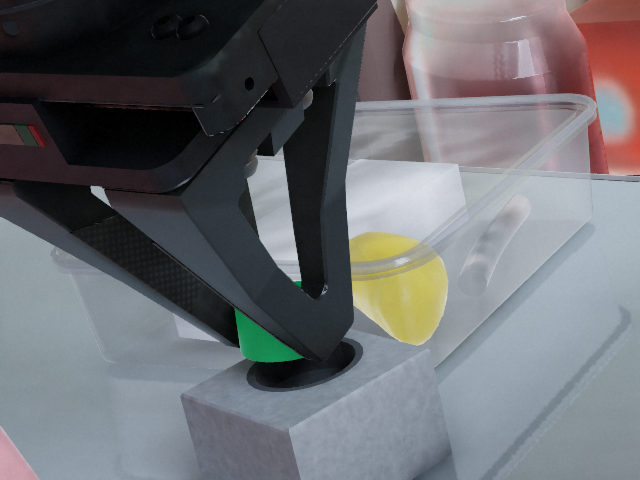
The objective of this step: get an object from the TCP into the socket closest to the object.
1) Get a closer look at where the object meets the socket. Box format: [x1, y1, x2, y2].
[200, 230, 440, 470]
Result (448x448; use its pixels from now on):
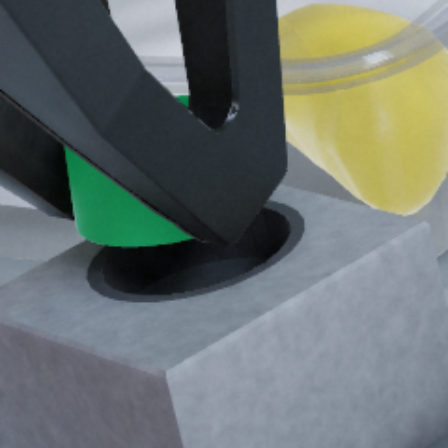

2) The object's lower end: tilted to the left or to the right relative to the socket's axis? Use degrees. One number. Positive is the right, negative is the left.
-6

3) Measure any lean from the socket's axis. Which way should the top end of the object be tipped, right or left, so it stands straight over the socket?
It should be tipped left.

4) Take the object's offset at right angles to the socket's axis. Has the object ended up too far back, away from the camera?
Yes

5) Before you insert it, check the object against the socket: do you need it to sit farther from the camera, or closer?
Closer
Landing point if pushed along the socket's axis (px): (170, 243)

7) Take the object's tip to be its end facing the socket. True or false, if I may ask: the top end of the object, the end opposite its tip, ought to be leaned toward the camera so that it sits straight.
True
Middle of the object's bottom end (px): (163, 216)
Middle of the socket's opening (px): (195, 249)
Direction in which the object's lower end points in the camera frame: [0.12, 0.96, 0.27]
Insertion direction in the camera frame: [0.21, 0.92, 0.34]
